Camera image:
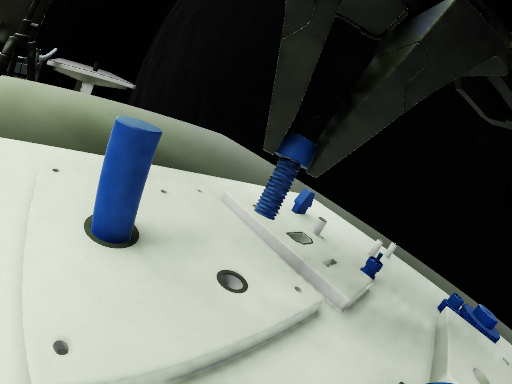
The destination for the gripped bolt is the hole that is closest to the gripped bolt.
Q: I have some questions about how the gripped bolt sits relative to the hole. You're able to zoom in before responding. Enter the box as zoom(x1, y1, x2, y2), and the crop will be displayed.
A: zoom(140, 80, 350, 290)
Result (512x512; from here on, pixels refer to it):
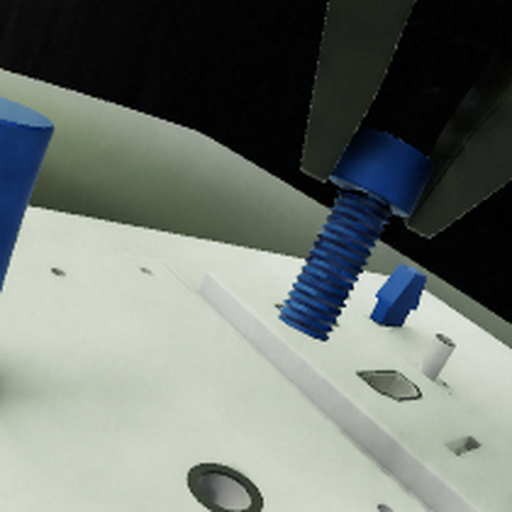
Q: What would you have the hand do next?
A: Swing the gripped bolt's top 11° towards the camera, pivoting on its lower end. Shift the gripped bolt 1 mm right and 3 mm towards the camera. Then push it straight in.
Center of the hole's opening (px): (225, 490)
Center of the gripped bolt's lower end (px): (301, 328)
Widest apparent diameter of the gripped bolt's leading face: 58 px
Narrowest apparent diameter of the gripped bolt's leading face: 8 px
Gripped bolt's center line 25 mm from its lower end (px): (383, 167)
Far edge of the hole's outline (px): (233, 475)
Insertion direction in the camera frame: [-0.42, 0.87, 0.25]
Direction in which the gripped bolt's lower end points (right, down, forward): [-0.45, 0.89, 0.07]
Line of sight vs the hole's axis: 54°
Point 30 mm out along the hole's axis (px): (312, 326)
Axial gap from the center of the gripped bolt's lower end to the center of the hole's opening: 28 mm
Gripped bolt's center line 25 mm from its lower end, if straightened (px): (384, 165)
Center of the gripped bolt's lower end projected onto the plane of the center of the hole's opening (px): (224, 476)
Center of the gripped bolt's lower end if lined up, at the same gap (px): (306, 338)
